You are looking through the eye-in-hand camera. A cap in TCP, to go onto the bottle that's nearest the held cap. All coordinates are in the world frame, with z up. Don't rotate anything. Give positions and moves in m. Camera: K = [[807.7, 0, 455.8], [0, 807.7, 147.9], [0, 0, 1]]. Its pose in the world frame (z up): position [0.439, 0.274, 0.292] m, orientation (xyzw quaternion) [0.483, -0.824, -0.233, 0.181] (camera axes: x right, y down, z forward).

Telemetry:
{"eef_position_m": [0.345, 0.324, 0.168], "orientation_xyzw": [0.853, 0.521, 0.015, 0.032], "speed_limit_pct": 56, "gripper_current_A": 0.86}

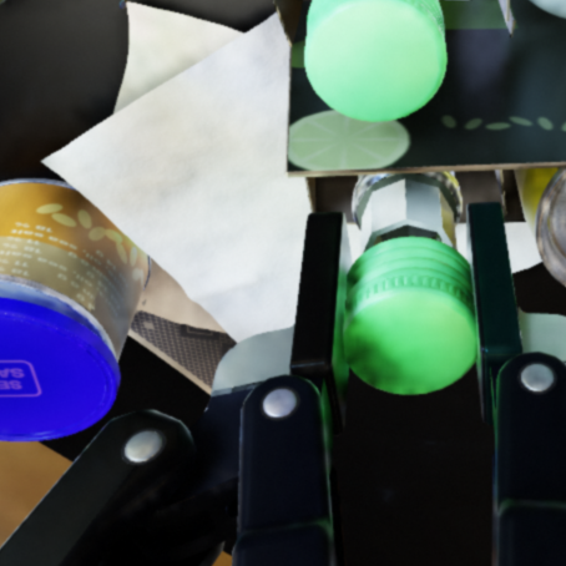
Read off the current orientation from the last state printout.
[0.853, 0.521, 0.015, 0.032]

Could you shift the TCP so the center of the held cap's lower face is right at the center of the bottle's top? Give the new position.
[0.341, 0.326, 0.155]
